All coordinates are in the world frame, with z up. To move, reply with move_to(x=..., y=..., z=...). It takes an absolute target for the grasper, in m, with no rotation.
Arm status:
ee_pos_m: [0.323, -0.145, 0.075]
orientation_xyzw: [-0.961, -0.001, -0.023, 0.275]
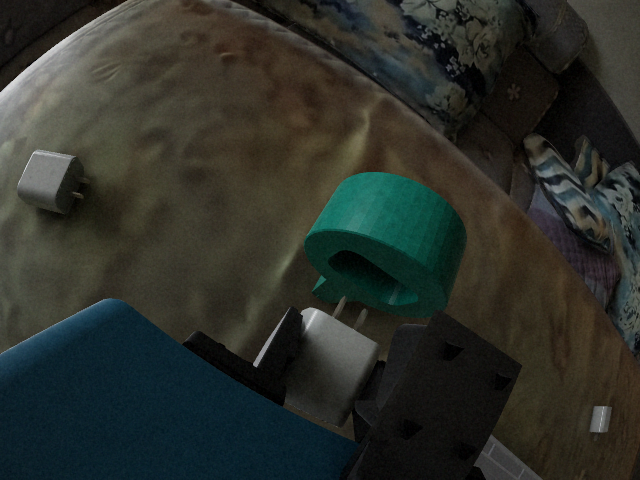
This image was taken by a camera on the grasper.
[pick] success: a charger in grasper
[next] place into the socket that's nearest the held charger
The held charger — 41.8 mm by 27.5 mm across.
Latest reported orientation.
[-0.961, -0.001, -0.023, 0.275]
